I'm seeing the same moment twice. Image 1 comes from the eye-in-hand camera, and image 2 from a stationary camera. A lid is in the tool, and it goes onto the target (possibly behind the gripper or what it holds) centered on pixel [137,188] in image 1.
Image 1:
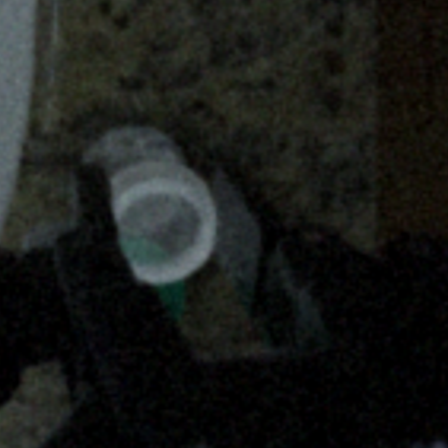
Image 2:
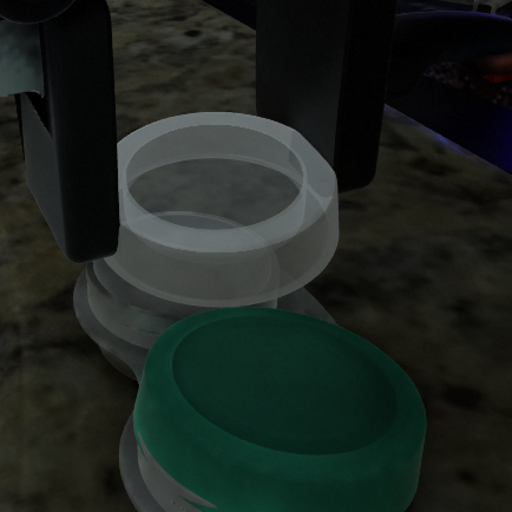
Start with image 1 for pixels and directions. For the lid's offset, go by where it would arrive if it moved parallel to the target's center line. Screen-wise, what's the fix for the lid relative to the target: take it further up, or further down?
Take it further up on the screen.
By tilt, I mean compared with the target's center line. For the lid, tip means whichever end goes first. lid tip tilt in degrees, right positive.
4
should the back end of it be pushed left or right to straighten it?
right
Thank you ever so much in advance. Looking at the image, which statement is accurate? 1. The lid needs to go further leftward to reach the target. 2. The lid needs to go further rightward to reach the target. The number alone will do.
1
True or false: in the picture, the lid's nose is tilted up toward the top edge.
True
